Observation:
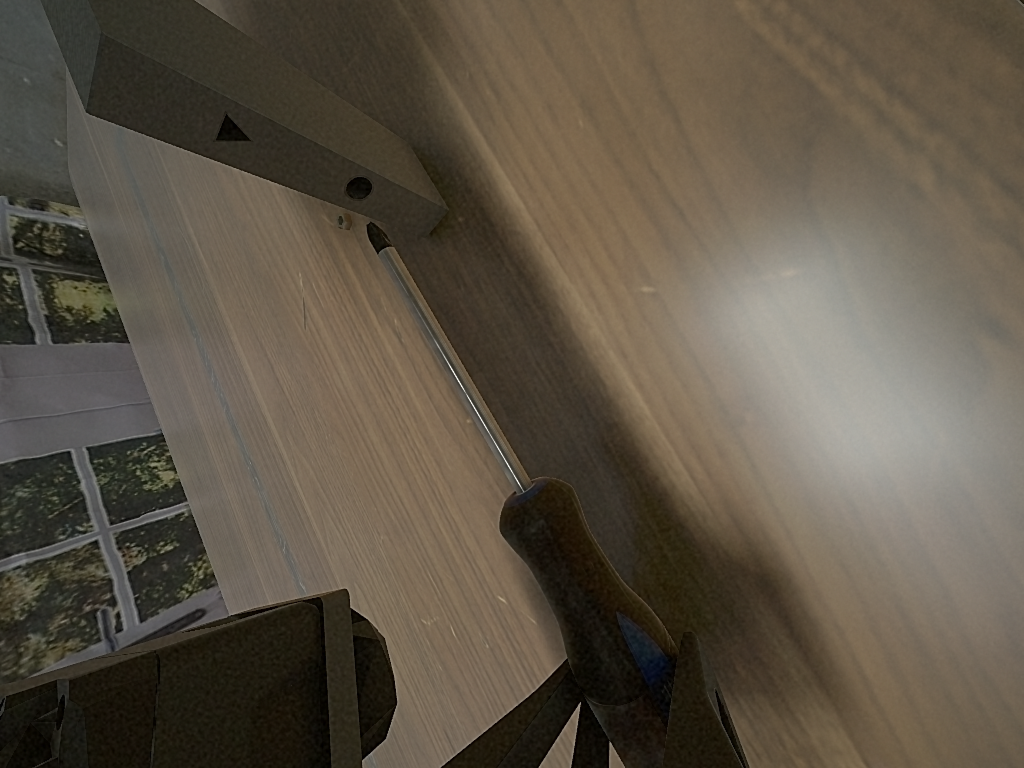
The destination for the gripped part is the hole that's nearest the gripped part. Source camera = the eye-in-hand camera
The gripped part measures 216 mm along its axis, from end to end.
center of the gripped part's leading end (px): (370, 224)
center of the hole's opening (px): (359, 188)
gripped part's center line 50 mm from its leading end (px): (445, 353)
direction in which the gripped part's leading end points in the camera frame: [-0.50, -0.86, 0.01]
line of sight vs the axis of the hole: 45°
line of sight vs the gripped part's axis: 59°

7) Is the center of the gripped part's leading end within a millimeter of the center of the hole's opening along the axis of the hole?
no
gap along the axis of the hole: 19.8 mm
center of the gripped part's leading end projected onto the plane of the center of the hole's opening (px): (345, 179)

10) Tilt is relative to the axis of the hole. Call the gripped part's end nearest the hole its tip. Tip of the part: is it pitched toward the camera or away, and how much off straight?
Toward, 9°

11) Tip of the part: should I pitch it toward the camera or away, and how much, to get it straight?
Away, 9°

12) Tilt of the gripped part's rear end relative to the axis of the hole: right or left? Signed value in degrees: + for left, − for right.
-1

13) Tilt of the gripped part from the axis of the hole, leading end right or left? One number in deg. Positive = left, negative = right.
1

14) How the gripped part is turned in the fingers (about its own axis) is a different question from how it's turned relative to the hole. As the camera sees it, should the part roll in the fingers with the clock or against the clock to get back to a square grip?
against the clock

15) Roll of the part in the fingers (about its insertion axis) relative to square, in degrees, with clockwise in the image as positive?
13°

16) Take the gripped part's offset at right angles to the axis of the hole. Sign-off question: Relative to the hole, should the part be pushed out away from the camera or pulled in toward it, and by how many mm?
Out away from the camera, 5.6 mm

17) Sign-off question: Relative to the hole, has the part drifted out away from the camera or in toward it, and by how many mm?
In toward the camera, 5.6 mm

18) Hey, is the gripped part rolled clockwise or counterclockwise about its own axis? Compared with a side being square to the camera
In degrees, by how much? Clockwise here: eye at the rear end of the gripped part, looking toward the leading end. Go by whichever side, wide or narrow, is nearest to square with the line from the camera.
counterclockwise, 20°
